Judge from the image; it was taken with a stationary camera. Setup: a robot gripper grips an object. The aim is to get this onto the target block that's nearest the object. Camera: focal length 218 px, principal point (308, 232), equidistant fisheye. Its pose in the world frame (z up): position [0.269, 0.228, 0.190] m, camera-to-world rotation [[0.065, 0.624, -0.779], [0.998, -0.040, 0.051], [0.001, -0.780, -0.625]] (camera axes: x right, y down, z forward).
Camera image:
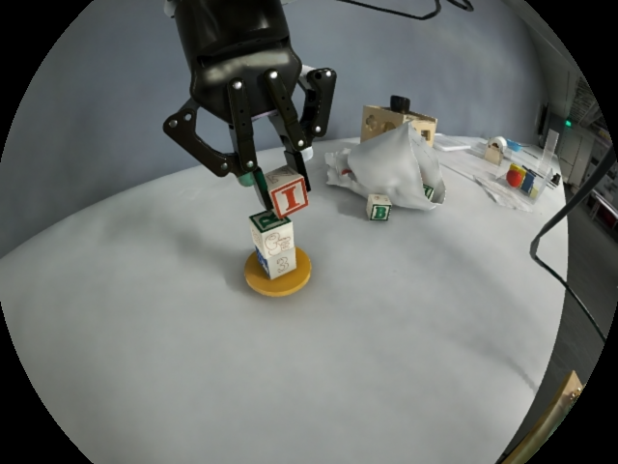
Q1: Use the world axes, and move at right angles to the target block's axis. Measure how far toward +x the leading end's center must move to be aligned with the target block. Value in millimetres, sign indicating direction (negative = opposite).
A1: 14
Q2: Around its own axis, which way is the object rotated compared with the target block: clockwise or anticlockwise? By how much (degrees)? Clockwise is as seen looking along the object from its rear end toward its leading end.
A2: 4° clockwise
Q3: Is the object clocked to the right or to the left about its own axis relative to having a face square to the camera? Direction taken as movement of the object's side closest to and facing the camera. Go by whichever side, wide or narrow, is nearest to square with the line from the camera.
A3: right
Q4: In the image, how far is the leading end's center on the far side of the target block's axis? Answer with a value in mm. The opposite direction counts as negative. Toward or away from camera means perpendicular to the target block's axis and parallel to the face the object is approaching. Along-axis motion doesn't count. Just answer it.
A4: 13
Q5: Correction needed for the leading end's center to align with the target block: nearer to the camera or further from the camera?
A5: nearer
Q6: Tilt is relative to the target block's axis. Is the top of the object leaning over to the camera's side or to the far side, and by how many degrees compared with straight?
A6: To the camera's side, 6 degrees.
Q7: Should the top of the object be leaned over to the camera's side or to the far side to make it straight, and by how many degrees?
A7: To the far side, 6 degrees.
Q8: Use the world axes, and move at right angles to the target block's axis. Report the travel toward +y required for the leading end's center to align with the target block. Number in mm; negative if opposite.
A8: -15
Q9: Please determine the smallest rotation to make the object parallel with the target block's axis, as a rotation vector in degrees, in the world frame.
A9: [-9, -7, 0]
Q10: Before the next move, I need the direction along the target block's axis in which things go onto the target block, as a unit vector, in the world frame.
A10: [0.00, 0.00, -1.00]
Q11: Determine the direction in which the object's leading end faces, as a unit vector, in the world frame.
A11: [-0.12, 0.16, -0.98]
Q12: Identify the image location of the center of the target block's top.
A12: (269, 218)
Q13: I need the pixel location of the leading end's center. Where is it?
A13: (287, 204)
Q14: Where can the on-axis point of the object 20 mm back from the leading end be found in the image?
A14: (282, 186)
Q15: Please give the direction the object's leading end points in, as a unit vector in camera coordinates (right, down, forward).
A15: [0.15, 0.69, 0.71]
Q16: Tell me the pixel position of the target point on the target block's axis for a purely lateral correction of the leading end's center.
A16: (268, 213)
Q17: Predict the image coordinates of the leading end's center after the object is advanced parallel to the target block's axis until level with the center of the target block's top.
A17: (287, 209)
